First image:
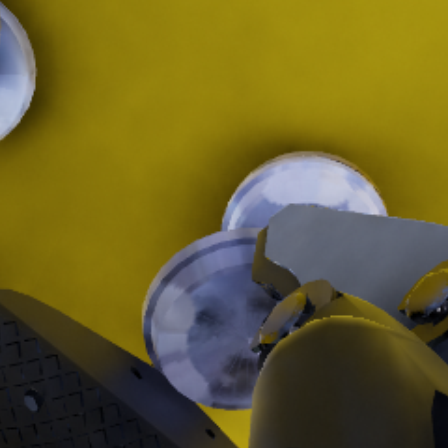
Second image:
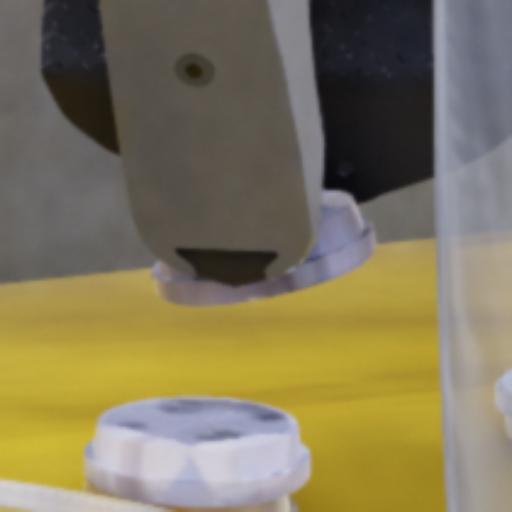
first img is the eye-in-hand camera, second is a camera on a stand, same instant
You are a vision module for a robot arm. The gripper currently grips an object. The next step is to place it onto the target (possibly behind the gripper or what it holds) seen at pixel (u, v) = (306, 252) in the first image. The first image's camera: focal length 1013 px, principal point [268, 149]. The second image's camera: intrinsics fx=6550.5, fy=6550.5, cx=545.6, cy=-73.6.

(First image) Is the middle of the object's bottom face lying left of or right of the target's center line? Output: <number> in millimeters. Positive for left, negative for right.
9.5
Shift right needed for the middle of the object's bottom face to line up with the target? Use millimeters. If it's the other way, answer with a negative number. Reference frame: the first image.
9.5
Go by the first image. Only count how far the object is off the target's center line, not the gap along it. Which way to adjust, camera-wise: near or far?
Near.
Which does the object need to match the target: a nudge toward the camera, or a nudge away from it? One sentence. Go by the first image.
It needs a nudge toward the camera.
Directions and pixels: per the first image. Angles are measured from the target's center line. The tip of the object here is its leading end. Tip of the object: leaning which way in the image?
Left
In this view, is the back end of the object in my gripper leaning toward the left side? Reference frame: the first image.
No
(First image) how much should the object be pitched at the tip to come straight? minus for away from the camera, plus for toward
-8°
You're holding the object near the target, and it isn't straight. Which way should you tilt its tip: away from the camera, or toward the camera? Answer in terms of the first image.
away
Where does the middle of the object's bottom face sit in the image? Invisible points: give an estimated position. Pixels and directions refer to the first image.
[239, 309]
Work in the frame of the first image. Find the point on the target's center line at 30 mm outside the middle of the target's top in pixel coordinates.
[314, 357]
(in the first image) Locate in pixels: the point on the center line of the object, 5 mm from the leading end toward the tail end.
[245, 332]
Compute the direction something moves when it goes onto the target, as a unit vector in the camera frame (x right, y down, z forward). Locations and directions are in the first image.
[0.00, -0.32, 0.95]
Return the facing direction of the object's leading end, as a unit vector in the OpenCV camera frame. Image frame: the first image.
[-0.19, -0.44, 0.88]
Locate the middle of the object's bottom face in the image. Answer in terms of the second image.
[267, 273]
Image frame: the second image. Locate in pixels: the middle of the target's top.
[197, 421]
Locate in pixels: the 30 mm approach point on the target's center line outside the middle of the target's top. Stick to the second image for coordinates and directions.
[204, 166]
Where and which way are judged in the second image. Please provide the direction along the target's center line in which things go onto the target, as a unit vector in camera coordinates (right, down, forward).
[-0.03, 0.98, 0.18]
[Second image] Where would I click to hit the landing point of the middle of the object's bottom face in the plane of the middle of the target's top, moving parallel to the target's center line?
[263, 410]
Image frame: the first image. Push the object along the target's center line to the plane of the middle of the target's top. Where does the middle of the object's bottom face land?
[242, 257]
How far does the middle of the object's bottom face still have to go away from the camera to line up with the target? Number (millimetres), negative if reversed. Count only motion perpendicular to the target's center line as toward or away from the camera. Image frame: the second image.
-5.8
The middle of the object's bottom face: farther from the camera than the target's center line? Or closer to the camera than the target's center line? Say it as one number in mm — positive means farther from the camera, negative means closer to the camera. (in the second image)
5.8
